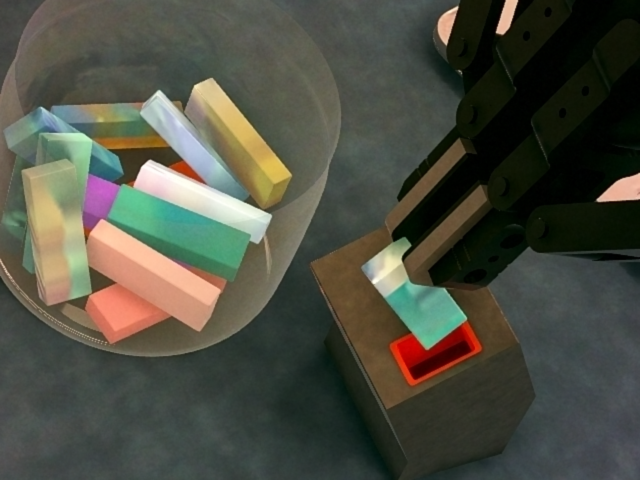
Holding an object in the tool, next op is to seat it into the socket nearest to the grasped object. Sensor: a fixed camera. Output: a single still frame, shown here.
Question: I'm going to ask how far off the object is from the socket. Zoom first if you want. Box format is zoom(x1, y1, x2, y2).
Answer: zoom(350, 230, 550, 430)
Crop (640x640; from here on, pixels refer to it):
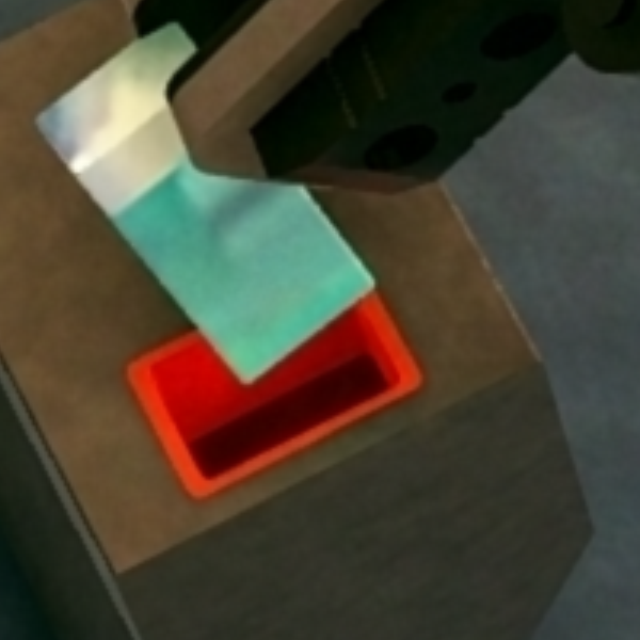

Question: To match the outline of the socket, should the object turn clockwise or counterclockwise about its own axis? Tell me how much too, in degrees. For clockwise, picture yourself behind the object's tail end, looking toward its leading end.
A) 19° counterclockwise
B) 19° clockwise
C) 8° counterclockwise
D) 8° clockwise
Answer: D

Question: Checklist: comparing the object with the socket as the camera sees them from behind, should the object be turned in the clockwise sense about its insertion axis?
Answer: Yes

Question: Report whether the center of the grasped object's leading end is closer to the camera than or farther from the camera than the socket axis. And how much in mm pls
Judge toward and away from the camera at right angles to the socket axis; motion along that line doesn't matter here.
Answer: Farther, 1.9 mm

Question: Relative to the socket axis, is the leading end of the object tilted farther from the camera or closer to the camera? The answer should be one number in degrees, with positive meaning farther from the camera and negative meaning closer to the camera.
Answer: -7
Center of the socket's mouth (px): (273,375)
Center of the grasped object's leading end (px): (291,309)
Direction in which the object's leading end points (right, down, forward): [0.37, 0.46, 0.81]
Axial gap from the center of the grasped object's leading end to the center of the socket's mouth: 7.8 mm
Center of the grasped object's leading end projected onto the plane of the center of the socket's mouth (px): (303,343)
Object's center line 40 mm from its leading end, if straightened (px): (221,120)
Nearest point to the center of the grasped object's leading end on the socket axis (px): (260,341)
